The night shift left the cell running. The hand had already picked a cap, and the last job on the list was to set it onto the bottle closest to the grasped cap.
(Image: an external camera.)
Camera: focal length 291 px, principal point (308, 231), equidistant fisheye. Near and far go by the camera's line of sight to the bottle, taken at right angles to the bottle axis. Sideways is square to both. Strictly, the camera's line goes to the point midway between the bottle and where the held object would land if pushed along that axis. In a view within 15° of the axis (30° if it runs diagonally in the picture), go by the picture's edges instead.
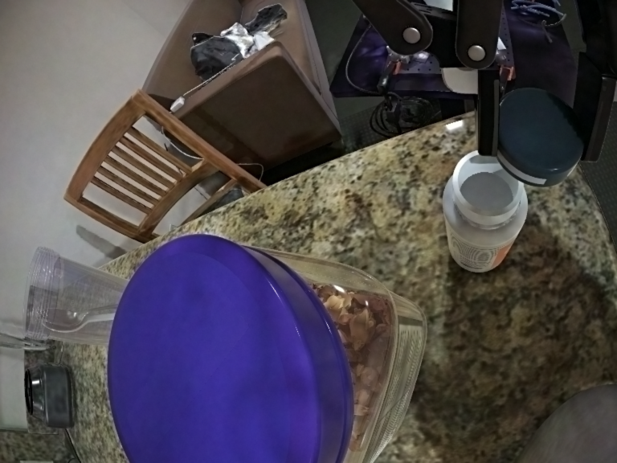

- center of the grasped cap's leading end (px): (534, 143)
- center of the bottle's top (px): (488, 180)
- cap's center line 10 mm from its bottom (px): (538, 130)
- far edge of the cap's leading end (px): (538, 108)
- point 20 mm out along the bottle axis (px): (490, 158)
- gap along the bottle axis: 25.3 mm
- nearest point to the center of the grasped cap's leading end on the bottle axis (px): (491, 151)
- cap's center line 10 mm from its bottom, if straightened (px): (537, 129)
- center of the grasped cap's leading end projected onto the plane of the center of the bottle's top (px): (525, 173)

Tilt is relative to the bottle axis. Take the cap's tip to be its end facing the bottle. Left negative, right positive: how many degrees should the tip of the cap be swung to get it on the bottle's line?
2°

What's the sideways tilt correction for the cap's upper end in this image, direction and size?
Left, 2°

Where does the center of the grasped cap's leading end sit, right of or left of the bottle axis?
right

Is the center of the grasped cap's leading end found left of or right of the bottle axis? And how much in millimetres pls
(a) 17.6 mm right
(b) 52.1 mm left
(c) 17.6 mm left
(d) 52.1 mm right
a

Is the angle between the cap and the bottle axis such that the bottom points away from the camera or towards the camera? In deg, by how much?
3° away
